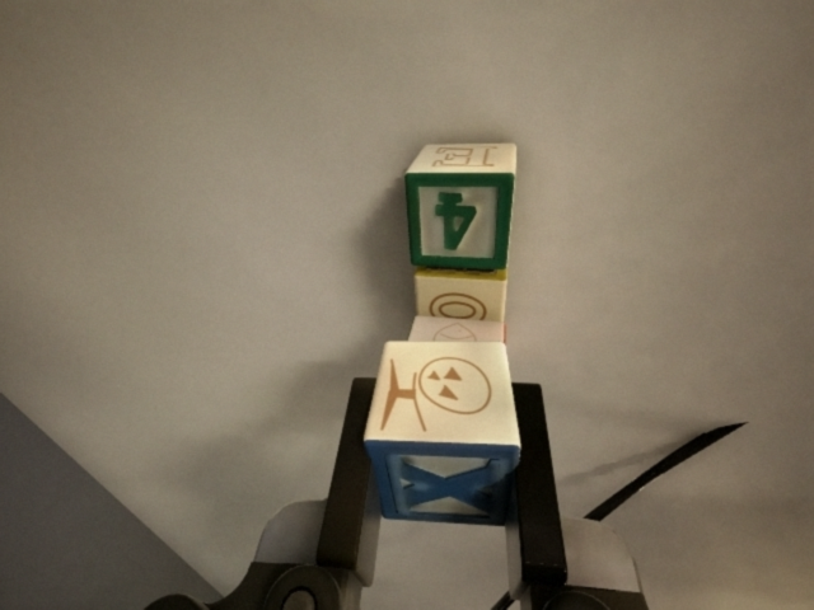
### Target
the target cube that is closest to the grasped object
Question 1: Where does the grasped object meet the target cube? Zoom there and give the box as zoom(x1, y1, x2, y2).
zoom(250, 220, 580, 550)
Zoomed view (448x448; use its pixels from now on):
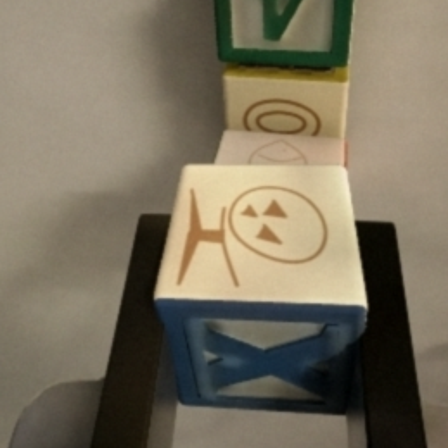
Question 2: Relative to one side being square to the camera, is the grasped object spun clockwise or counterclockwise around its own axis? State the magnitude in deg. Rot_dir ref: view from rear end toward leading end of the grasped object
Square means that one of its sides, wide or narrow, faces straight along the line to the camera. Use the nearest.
counterclockwise, 4 degrees
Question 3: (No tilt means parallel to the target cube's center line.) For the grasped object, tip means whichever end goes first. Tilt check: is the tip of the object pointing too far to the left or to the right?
left
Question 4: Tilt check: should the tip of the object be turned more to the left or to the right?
right
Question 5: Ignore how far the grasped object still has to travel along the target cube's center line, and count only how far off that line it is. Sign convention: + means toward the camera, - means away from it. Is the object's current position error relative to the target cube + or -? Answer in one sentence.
The error is -.
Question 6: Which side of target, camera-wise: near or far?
Far.
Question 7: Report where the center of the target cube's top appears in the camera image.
[283, 105]
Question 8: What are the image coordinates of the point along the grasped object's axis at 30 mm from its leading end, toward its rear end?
[260, 361]
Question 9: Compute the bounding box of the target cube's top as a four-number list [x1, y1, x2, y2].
[220, 74, 349, 135]
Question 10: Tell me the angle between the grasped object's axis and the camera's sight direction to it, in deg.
46 degrees
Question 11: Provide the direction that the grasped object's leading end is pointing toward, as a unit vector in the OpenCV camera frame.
[0.11, -0.57, 0.81]
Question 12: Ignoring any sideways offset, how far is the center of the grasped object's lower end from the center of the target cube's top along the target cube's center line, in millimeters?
33.1 mm
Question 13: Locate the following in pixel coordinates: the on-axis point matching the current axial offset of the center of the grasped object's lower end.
[264, 201]
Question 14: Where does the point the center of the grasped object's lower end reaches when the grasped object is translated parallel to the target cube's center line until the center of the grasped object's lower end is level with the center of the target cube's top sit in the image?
[284, 120]
